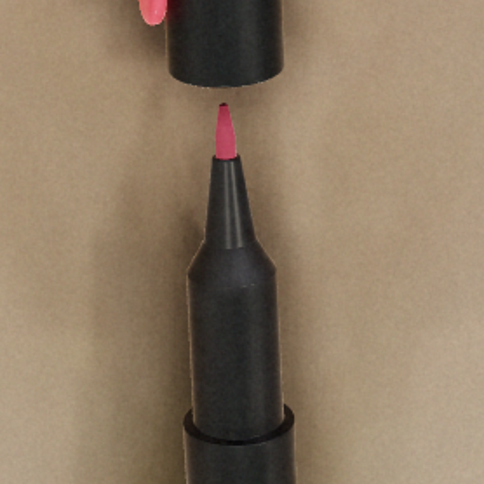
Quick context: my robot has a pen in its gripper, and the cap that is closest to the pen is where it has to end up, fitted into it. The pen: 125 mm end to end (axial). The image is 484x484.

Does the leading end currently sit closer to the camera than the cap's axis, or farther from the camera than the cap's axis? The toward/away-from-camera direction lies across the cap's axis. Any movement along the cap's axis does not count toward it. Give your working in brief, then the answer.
Leading end at (223, 102), cap at (226, 67)
Gap along the axis ≈ 2.4 mm
Pushed straight in, it lands at (222, 77)
Its miss has a component of 9.8 px closer to the camera
Scale that way ≈ 3.8 px/mm
Offset = 9.8 / 3.8 = 2.6 mm
Answer: Closer
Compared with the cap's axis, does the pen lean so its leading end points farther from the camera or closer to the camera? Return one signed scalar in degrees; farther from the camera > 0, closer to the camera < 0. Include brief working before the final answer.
Leading end at (223, 102)
30 mm back along its center line: (238, 403)
If it were straight, that would be at (236, 387)
The difference has a component of 17.0 px closer to the camera
At about 5.58 px/mm, that's 17.0 / 5.58 = 3.0 mm
Its rear end leans asin(3.0 / 30) = 6° that way, so its leading end points farther from the camera
Answer: 6
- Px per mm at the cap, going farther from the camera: 3.7
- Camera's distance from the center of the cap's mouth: 14.0 cm
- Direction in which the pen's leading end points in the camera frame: [-0.05, -0.96, -0.28]
